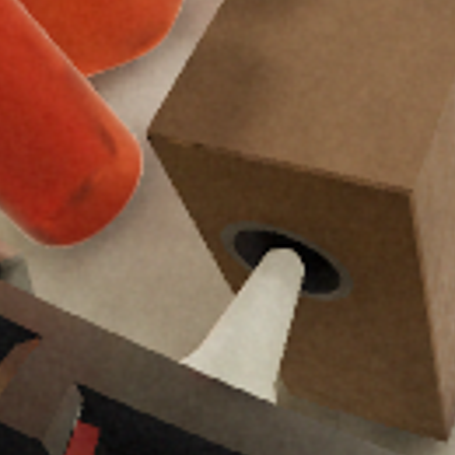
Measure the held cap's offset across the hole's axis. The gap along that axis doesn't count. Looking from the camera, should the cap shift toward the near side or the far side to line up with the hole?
Far side
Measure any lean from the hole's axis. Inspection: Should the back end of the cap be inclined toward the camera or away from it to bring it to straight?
The back end should be inclined 11° away from the camera.
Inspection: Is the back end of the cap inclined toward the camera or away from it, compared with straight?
The back end is inclined 11° toward the camera.
